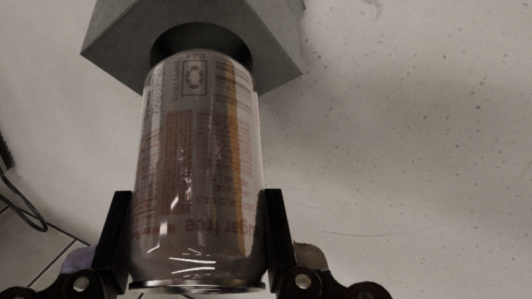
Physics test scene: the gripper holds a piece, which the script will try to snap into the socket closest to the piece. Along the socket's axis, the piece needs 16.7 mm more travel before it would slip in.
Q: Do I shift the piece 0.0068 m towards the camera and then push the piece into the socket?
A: Not yet. That move goes the wrong way. Swing the piece's rear end 2° left and 4° towards the camera, pivoting on its leading end. Shift the piece 0.0068 m away from the camera. Then guide it straight in.
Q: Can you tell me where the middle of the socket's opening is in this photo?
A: [201, 67]
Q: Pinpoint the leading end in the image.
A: [201, 81]
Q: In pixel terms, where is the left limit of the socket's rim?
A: [149, 63]
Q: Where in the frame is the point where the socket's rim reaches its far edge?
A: [199, 102]
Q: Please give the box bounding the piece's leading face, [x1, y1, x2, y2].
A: [155, 47, 245, 107]
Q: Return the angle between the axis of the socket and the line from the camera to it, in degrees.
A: 44
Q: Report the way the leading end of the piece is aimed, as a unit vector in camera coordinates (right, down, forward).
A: [-0.01, -0.92, 0.39]
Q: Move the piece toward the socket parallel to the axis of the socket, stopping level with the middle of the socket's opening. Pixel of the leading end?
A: [202, 58]
